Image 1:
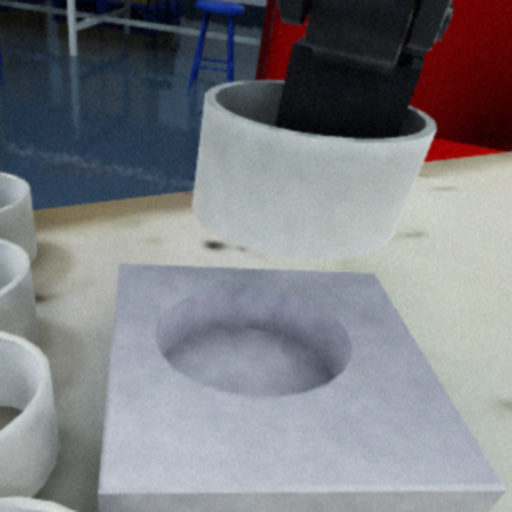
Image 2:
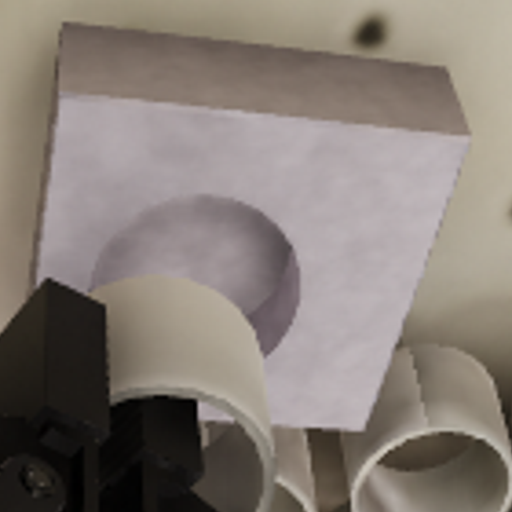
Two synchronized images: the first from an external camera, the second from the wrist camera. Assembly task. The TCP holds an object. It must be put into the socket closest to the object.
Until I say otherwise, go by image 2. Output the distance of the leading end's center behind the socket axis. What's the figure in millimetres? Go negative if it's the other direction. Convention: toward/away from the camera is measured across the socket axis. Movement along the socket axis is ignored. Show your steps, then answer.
Image 2: leading end at [149, 379], socket at [195, 297]
Image 1: leading end at [293, 215], socket at [254, 335]
Let g be the gap along the axis, d the offset away from image 2's camera, and s the offset to the right in image 2
s ≈ -6.4 mm
In image 2 it looks 9.7 mm out along the axis: 0.69 g + 0.73 d + 0.02 s = 9.7
In image 1 it looks 21.1 mm out along the axis: 0.77 g - 0.31 d - 0.56 s = 21.1
Solving: g = 20.4 mm, d = -5.8 mm
=> -5.8

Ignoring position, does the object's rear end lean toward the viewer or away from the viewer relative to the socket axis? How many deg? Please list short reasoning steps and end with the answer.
Leading end at [149, 379]
10 mm back along its center line: [152, 439]
If it were straight, that would be at [152, 440]
The difference has a component of 0.9 px toward the viewer
At about 5.53 px/mm, that's 0.9 / 5.53 = 0.2 mm
Its rear end leans asin(0.2 / 10) = 1° that way, so its leading end points away from the viewer
=> 1° toward

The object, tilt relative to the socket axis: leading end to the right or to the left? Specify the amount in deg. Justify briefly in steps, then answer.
Leading end at [149, 379]
10 mm back along its center line: [152, 439]
If it were straight, that would be at [152, 440]
The difference has a component of 0.5 px to the right
At about 8.54 px/mm, that's 0.5 / 8.54 = 0.1 mm
Its rear end leans asin(0.1 / 10) = 1° that way, so its leading end points to the left
=> 1° left
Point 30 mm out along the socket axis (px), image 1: [288, 179]
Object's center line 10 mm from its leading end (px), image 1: [308, 158]
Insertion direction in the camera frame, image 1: [-0.09, 0.79, 0.61]
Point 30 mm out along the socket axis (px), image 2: [207, 466]
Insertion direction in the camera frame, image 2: [-0.03, -0.60, 0.80]
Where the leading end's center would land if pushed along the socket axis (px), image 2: [146, 267]
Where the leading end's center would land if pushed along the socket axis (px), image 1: [271, 310]
